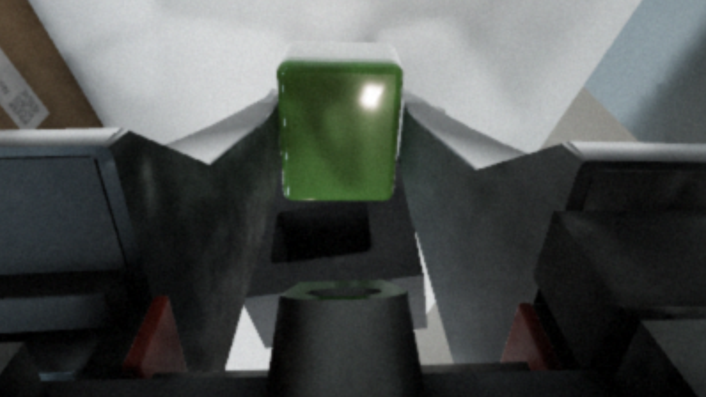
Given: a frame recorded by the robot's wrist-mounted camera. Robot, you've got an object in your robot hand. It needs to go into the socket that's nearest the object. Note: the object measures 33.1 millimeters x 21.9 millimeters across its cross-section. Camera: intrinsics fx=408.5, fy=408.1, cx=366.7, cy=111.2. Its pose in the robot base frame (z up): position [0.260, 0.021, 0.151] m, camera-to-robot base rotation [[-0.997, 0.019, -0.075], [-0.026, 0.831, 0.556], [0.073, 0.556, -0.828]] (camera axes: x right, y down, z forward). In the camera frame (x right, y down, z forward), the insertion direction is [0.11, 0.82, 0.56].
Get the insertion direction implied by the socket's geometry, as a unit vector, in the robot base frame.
[-0.14, 0.99, 0.00]
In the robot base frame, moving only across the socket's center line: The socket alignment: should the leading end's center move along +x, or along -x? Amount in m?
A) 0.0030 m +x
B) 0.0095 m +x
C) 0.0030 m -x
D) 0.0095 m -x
B
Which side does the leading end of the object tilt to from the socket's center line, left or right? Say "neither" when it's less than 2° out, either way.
Left
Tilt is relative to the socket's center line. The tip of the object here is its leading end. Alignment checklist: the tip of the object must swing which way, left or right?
right
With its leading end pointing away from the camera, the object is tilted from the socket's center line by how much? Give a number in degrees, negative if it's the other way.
-6.2
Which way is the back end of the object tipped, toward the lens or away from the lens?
Away from the lens
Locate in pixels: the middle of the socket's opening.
[321, 230]
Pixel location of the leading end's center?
[339, 182]
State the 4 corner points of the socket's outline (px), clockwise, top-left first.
[277, 211], [367, 200], [371, 251], [269, 264]
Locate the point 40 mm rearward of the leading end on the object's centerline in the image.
[340, 65]
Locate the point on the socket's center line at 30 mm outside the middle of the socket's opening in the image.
[304, 167]
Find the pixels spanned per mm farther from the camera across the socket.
2.2
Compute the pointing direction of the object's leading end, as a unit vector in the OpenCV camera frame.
[-0.04, 0.90, 0.43]
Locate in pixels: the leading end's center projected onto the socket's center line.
[309, 186]
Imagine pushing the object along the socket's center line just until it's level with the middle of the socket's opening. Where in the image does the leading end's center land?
[348, 226]
